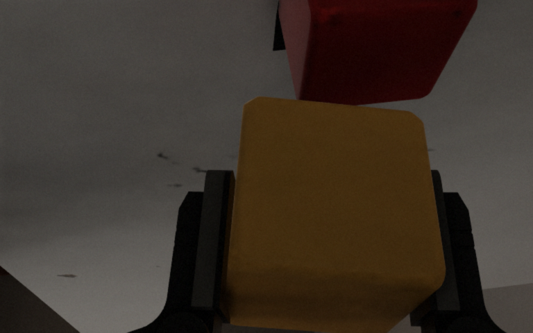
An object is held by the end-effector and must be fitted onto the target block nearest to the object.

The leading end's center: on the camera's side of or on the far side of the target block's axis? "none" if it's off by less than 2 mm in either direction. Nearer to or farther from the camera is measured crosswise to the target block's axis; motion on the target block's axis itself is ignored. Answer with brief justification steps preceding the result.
Leading end at (318, 150), target block at (380, 64)
Gap along the axis ≈ 23.5 mm
Pushed straight on, it lands at (305, 87)
Its miss has a component of 0.7 px away from the camera
Scale that way ≈ 1.8 px/mm
Offset = 0.7 / 1.8 = 0.4 mm
=> none
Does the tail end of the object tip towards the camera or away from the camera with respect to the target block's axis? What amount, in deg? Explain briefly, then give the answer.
If it were straight, the object would be seen about 63° from end-on
It's seen about 55° from end-on
Its tail end leans 63 - 55 = 8° towards the camera, so its leading end points away from the camera
=> 8° towards
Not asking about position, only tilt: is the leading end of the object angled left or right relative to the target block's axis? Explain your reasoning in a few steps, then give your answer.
Leading end at (318, 150)
30 mm back along its center line: (319, 242)
If it were straight, that would be at (339, 245)
The difference has a component of 17.2 px left
At about 3.67 px/mm, that's 17.2 / 3.67 = 4.7 mm
Its tail end leans asin(4.7 / 30) = 9° that way, so its leading end points right
=> right
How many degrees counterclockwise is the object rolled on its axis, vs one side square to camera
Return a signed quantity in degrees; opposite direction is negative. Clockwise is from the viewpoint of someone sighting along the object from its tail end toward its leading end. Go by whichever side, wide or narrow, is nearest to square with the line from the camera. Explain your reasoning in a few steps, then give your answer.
Across its leading end, its midline runs from (240, 143) to (395, 158)
Square to the camera, that would run from (241, 151) to (399, 149)
So it's rolled about 11° clockwise
=> -11
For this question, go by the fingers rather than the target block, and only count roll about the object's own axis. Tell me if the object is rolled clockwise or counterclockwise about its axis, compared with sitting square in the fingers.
clockwise
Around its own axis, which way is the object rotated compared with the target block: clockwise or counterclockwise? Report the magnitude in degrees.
4° clockwise
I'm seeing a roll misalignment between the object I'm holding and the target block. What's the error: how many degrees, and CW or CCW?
4° CW
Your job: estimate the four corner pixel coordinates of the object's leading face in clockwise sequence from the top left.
(245, 91), (423, 109), (374, 195), (237, 183)
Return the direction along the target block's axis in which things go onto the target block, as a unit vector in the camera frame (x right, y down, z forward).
[-0.14, -0.88, 0.45]
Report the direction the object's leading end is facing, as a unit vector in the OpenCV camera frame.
[0.05, -0.84, 0.54]
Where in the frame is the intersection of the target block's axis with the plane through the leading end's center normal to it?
(400, 128)
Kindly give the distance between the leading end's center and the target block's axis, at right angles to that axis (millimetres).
24.5
